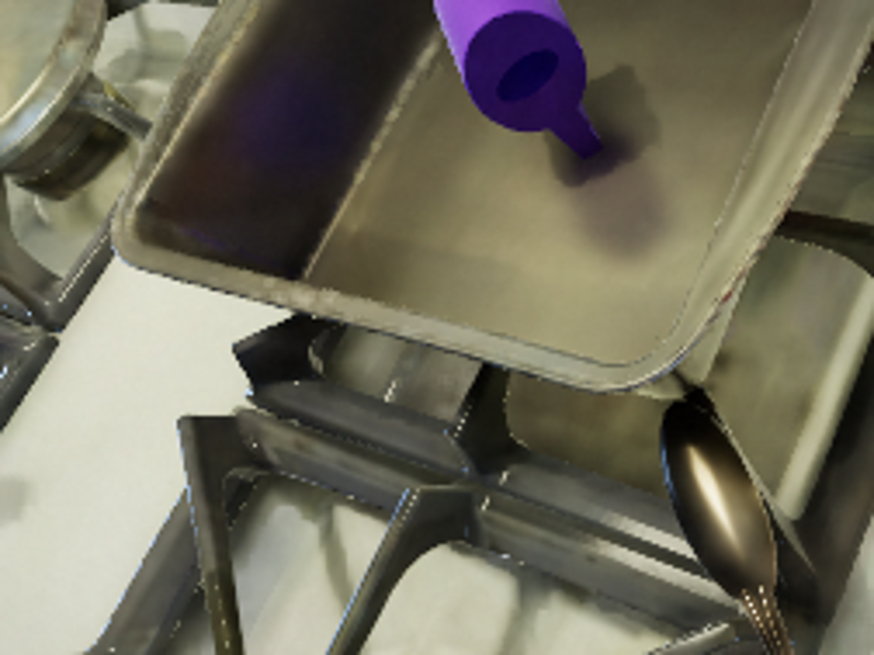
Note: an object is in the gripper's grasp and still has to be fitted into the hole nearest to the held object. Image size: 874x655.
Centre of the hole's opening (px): [527, 76]
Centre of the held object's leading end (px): [673, 403]
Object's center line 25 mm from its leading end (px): [708, 483]
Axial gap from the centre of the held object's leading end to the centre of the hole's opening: 0.1211 m
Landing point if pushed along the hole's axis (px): [541, 108]
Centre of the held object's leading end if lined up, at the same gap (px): [663, 381]
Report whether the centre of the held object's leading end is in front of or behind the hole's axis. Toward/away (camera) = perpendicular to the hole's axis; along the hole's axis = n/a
Behind
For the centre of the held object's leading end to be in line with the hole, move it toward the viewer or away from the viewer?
Toward
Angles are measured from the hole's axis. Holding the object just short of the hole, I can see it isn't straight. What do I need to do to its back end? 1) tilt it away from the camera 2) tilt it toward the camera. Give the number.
2
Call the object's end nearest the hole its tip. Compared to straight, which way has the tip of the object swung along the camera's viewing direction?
Toward the camera
